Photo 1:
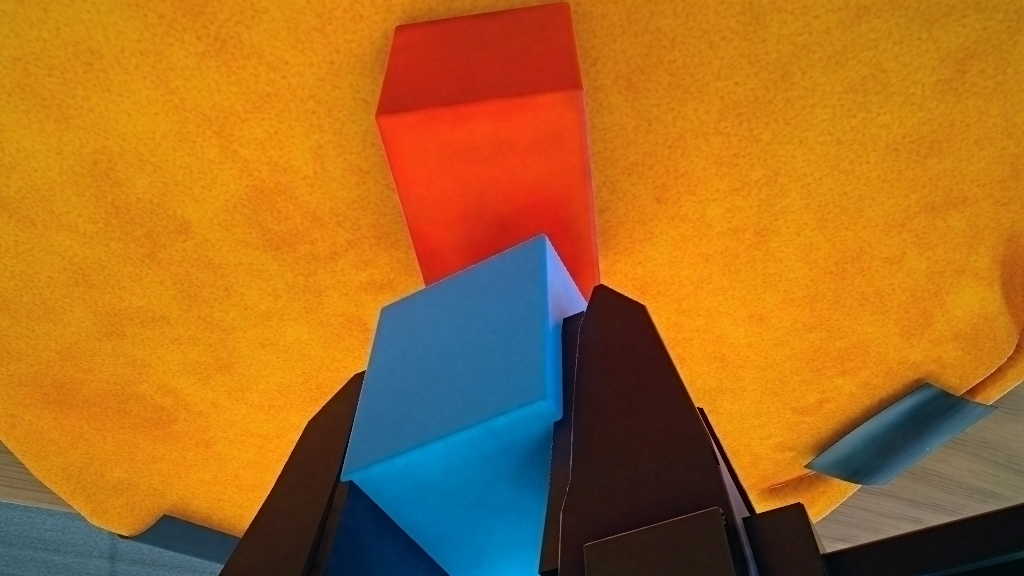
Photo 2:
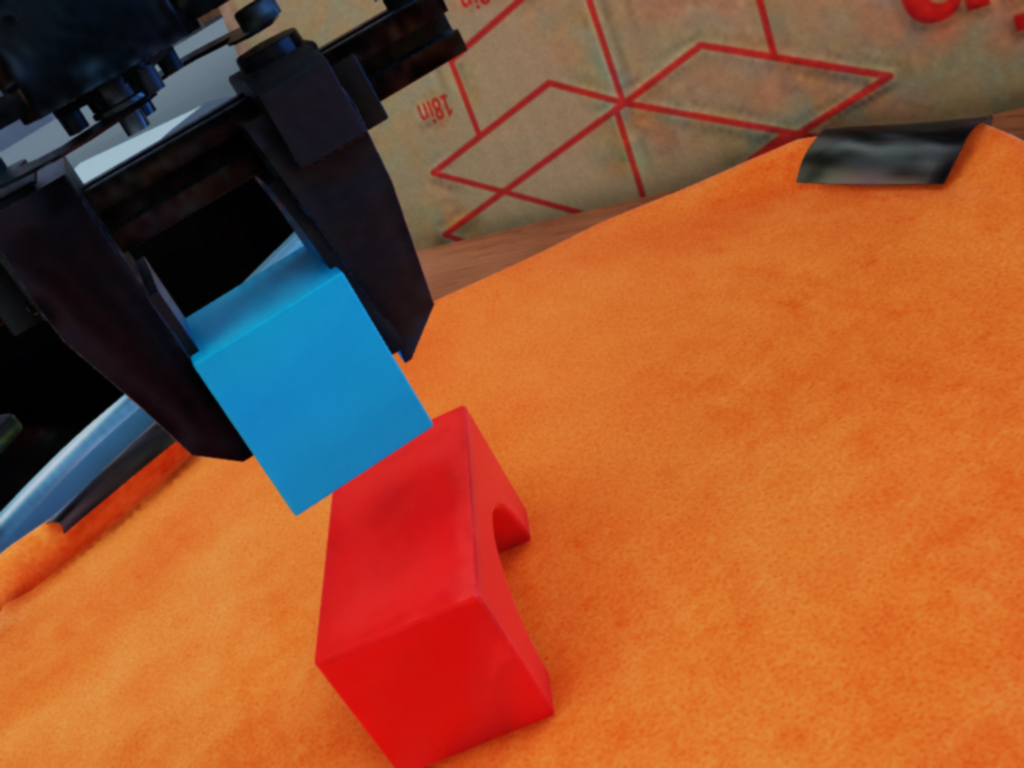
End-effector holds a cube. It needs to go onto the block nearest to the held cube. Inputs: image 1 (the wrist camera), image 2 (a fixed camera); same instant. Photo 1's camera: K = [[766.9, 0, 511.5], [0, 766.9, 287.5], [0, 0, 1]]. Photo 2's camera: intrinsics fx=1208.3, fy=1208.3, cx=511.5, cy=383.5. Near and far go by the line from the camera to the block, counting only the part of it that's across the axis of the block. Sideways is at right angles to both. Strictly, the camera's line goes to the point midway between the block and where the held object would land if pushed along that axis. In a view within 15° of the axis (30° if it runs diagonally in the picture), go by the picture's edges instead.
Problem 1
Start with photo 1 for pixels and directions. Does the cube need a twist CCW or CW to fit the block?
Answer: It needs a 19.8° twist CW.

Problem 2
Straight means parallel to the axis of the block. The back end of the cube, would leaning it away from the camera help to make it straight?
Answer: Yes

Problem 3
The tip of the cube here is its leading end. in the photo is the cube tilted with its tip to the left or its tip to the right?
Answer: right
